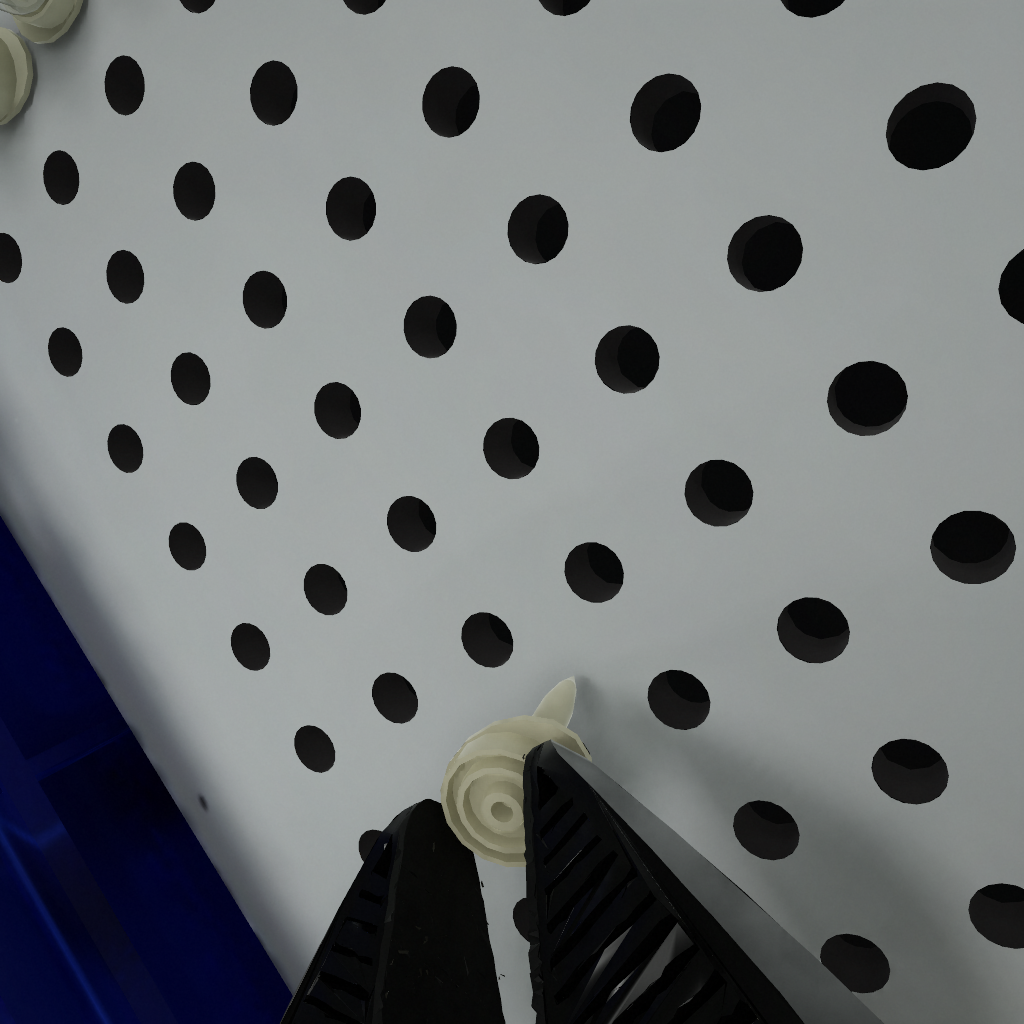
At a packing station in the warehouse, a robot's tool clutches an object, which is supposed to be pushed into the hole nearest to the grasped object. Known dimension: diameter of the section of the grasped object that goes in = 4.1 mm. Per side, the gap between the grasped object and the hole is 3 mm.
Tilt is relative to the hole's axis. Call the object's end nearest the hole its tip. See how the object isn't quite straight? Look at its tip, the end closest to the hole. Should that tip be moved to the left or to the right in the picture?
Right
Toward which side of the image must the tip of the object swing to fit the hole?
Right
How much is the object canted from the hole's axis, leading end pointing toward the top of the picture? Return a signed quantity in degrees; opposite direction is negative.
+3
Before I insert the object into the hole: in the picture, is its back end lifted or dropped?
Dropped
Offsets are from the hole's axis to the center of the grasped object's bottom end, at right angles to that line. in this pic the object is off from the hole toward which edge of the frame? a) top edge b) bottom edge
b
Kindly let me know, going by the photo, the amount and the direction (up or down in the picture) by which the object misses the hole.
Down, 17.1 mm
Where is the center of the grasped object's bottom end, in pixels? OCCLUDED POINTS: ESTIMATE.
(574, 675)
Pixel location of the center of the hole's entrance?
(593, 572)
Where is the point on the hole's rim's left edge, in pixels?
(564, 568)
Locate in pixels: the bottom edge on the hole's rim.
(592, 602)
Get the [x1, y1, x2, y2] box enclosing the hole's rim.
[564, 542, 623, 602]
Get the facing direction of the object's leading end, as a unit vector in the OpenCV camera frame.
[0.30, -0.27, 0.92]
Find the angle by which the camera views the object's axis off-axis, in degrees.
30 degrees
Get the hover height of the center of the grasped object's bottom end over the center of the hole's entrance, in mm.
2.9 mm
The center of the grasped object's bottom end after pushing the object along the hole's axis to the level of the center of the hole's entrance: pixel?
(580, 669)
